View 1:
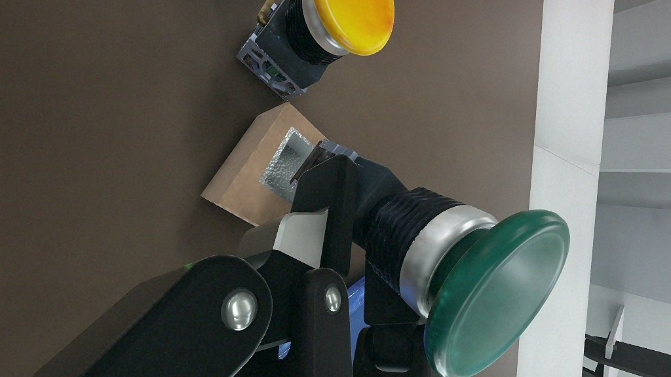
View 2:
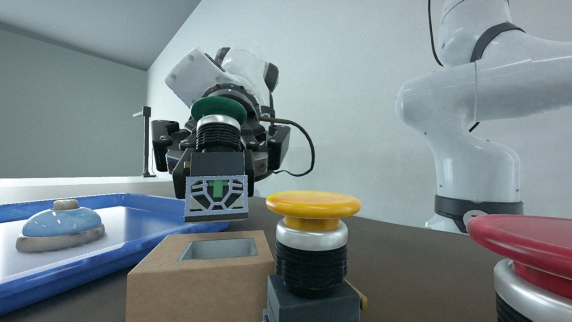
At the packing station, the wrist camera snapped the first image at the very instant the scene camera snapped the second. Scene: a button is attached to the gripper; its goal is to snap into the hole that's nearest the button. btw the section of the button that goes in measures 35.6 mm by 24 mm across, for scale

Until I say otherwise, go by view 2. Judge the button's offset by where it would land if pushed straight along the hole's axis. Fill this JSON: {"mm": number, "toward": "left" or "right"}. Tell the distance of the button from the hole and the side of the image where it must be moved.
{"mm": 2.1, "toward": "right"}
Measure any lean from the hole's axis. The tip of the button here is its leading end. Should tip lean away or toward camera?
away
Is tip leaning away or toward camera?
toward
